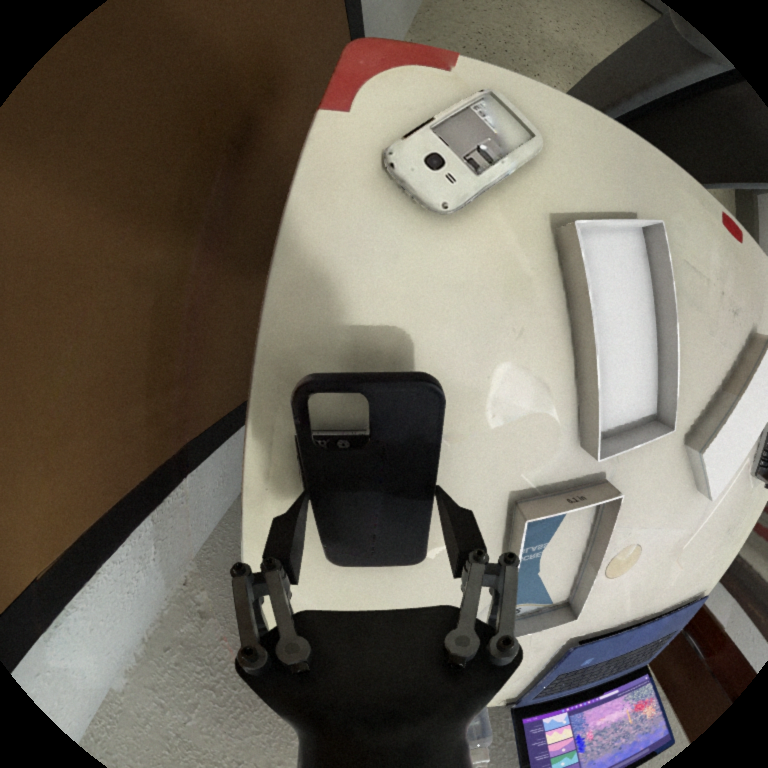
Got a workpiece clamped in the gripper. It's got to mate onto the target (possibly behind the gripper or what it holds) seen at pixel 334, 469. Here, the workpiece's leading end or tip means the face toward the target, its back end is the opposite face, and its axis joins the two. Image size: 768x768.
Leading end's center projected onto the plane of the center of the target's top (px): (374, 469)
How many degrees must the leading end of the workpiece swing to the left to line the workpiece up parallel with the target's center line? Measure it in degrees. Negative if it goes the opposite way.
-7
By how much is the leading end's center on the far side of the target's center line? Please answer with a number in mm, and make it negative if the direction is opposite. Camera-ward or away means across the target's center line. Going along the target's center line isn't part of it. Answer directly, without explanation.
-6.5
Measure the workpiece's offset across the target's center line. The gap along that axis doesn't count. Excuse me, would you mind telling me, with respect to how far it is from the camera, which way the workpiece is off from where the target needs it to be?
Too near the camera
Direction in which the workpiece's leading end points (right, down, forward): [-0.04, -0.48, 0.88]
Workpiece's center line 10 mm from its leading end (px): (372, 499)
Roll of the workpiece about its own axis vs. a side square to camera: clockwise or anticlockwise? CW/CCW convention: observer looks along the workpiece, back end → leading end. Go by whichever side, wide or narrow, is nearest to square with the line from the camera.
Anticlockwise
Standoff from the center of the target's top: 22.9 mm
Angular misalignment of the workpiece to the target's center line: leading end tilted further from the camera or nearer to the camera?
Nearer
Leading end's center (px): (372, 487)
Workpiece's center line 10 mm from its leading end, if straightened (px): (371, 496)
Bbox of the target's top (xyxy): [292, 433, 374, 502]
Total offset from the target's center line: 26.9 mm
